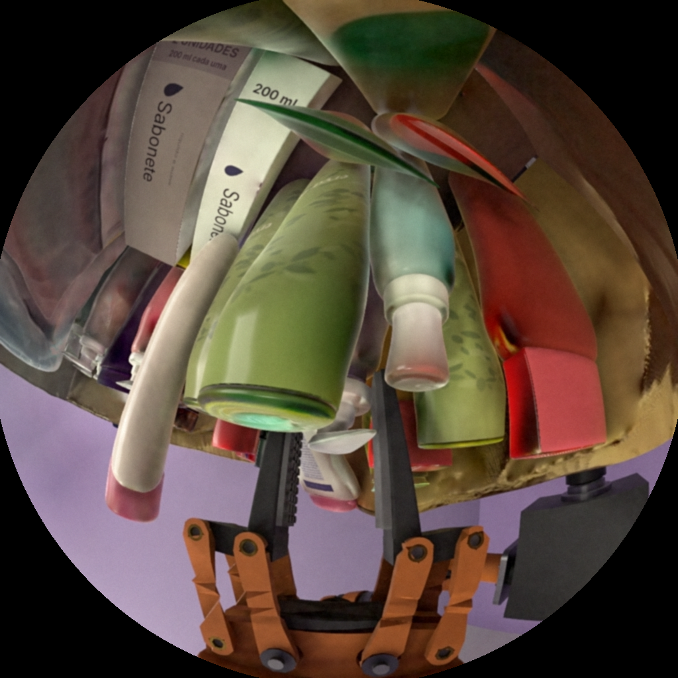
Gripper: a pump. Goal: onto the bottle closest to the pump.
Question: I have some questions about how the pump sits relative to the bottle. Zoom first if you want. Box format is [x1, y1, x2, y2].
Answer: [250, 340, 380, 470]
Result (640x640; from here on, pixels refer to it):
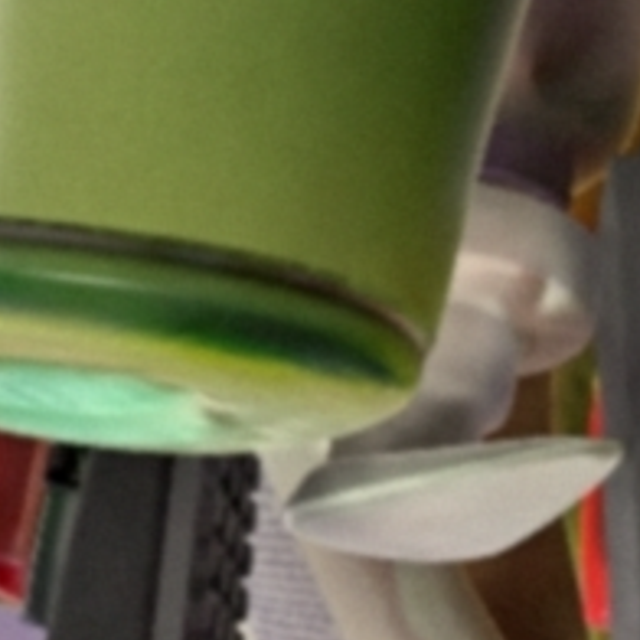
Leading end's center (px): [442, 252]
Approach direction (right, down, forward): [0.10, -0.85, 0.52]
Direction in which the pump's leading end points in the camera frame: [0.09, -0.77, 0.64]
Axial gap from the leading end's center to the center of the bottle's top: 6.6 mm
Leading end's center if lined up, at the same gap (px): [438, 271]
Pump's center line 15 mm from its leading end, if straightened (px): [426, 405]
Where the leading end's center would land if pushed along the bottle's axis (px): [448, 189]
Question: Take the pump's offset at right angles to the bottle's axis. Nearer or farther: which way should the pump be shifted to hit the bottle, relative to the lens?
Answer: Farther
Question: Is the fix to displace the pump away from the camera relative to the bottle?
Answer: Yes
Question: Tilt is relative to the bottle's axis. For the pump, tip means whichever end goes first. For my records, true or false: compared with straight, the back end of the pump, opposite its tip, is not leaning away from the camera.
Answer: True
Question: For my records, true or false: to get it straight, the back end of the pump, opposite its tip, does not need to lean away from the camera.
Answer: False
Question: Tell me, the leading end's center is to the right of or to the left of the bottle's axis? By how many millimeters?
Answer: Right, 0.2 mm
